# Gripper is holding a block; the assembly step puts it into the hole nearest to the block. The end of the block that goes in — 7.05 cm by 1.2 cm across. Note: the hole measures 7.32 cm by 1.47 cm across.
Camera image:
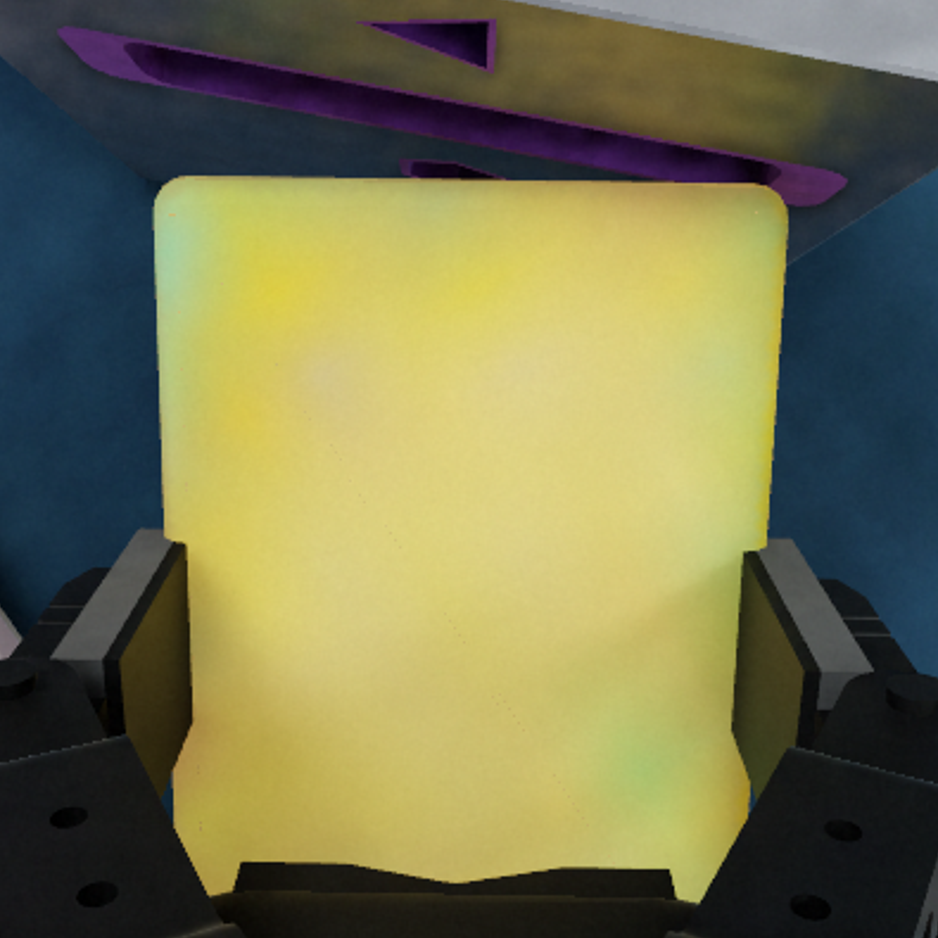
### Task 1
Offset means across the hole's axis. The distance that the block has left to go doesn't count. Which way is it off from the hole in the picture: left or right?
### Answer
Right
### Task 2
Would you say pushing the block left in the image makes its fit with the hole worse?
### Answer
No
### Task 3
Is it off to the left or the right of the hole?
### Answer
right
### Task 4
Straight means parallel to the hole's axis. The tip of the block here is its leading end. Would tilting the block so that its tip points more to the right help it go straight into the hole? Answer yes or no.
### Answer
yes
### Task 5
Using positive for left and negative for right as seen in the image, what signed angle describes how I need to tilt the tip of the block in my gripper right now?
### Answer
-10°
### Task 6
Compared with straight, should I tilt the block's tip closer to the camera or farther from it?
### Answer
Farther from the camera.
